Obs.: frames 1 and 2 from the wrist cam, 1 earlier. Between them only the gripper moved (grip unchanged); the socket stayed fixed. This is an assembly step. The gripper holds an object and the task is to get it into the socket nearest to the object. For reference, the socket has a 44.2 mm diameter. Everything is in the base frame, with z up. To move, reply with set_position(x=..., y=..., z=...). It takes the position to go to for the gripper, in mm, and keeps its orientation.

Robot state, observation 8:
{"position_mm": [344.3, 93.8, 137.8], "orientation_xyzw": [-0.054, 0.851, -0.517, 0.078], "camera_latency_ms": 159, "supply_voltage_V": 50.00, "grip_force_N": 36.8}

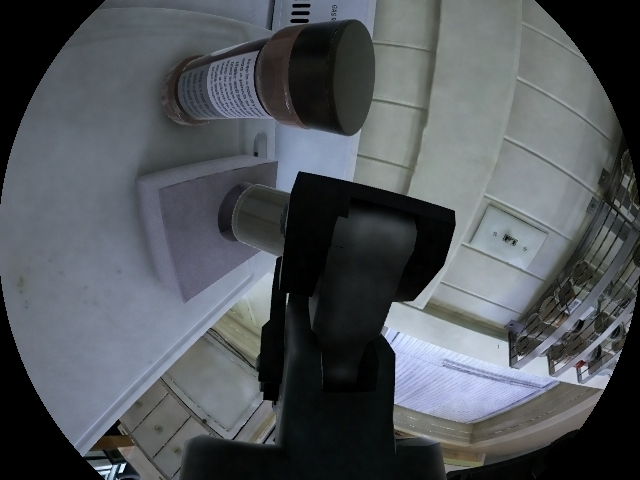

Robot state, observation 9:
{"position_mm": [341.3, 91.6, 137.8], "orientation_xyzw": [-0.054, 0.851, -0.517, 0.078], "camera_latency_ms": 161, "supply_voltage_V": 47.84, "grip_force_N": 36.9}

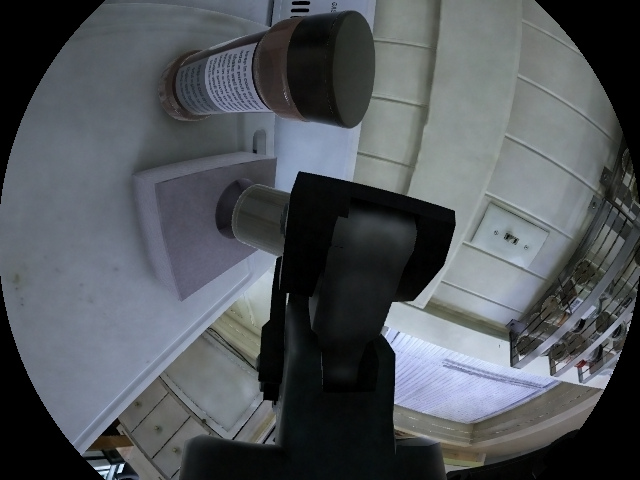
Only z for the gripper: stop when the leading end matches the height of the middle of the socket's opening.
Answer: set_position(x=341.3, y=91.6, z=134.2)
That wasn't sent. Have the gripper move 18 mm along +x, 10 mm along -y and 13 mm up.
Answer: set_position(x=359.3, y=81.6, z=150.8)
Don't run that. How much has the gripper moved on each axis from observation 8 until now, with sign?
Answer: [-3.0, -2.2, 0.0]
